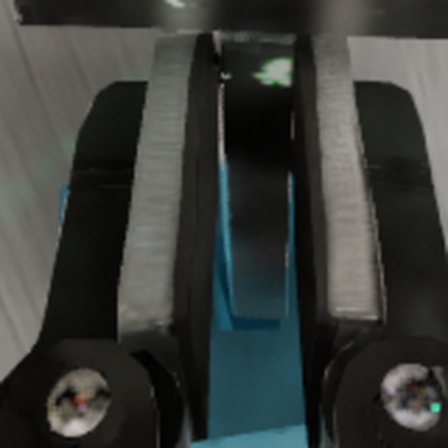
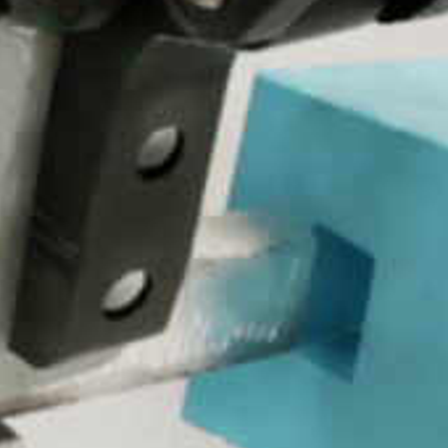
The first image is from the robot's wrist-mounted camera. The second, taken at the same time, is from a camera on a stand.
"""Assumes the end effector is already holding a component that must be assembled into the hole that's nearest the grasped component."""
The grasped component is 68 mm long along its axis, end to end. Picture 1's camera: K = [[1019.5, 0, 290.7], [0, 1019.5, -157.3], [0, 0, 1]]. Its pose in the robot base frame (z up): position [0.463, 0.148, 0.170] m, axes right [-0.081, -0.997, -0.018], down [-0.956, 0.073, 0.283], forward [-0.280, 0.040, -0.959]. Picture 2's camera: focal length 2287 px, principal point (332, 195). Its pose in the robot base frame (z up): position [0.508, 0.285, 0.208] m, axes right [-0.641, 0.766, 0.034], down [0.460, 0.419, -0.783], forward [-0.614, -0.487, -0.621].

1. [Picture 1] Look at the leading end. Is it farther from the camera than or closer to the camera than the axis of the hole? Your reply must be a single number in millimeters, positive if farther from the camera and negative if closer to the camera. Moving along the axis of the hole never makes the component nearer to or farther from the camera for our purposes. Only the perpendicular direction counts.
-3.3

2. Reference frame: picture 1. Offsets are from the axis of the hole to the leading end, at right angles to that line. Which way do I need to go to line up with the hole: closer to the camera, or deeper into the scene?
Deeper into the scene.

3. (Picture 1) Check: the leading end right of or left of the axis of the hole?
Right

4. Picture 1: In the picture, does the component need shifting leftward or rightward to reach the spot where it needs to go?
It needs shifting leftward.

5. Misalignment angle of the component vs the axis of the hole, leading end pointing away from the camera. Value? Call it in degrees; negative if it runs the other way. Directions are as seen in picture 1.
-1

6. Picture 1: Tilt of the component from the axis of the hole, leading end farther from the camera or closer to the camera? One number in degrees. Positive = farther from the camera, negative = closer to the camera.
-1

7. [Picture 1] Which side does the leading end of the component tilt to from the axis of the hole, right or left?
Left
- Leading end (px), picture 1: (254, 274)
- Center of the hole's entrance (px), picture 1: (242, 280)
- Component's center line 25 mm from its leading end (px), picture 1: (252, 174)
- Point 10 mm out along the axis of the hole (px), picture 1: (234, 247)
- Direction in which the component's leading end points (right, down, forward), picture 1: [-0.01, 0.78, 0.62]
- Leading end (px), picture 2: (284, 277)
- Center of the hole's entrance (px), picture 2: (332, 302)
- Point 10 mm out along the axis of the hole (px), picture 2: (279, 314)
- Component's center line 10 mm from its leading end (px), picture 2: (221, 288)
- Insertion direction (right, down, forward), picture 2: [0.57, -0.09, 0.82]
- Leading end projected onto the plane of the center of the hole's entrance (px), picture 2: (321, 269)
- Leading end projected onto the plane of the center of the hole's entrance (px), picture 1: (259, 297)
